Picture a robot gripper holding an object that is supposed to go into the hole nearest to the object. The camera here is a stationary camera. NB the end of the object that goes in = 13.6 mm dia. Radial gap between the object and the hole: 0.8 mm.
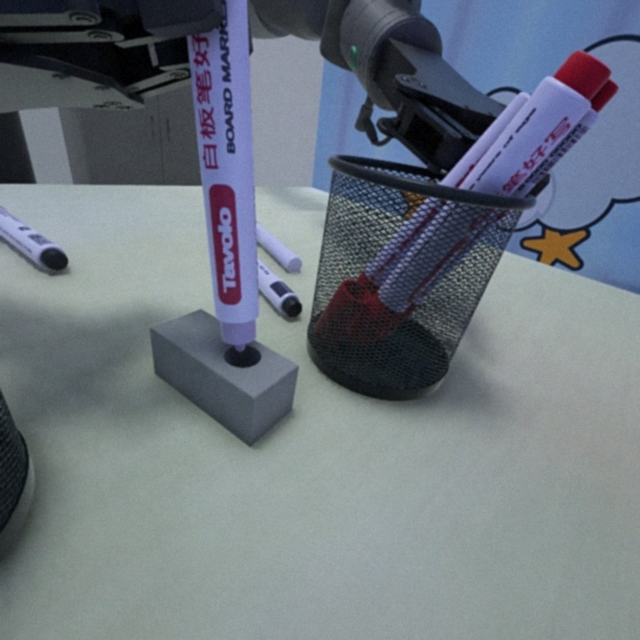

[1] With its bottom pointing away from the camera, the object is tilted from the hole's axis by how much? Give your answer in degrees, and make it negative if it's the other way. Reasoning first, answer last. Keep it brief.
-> If it were straight, the object would be seen about 53° from end-on
It's seen about 61° from end-on
Its back end leans 61 - 53 = 8° away from the camera, so its bottom points towards the camera
So: -8
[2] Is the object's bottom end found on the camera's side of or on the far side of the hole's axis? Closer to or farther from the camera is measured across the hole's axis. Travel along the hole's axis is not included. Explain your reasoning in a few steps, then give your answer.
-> Bottom at x=240, y=350, hole at x=242, y=356
Gap along the axis ≈ 1.4 mm
Pushed straight in, it lands at x=240, y=353
Its miss has a component of 2.3 px away from the camera
Scale that way ≈ 1.47 px/mm
Offset = 2.3 / 1.47 = 1.6 mm
So: Far side
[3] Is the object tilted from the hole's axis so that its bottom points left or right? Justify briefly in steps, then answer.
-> Bottom at x=240, y=350
50 mm back along its center line: x=231, y=227
If it were straight, that would be at x=246, y=232
The difference has a component of 15.4 px left
At about 2.99 px/mm, that's 15.4 / 2.99 = 5.2 mm
Its back end leans asin(5.2 / 50) = 6° that way, so its bottom points right
So: Right
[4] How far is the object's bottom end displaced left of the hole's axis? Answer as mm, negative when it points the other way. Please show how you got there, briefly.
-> Bottom at x=240, y=350, hole at x=242, y=356
Gap along the axis ≈ 1.4 mm
Pushed straight in, it lands at x=240, y=353
Its miss has a component of 2.8 px left
Scale that way ≈ 2.47 px/mm
Offset = 2.8 / 2.47 = 1.1 mm
So: 1.1
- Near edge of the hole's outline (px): x=242, y=367
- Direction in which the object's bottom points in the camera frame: [-0.04, 0.91, 0.41]
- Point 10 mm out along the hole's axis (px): x=243, y=336
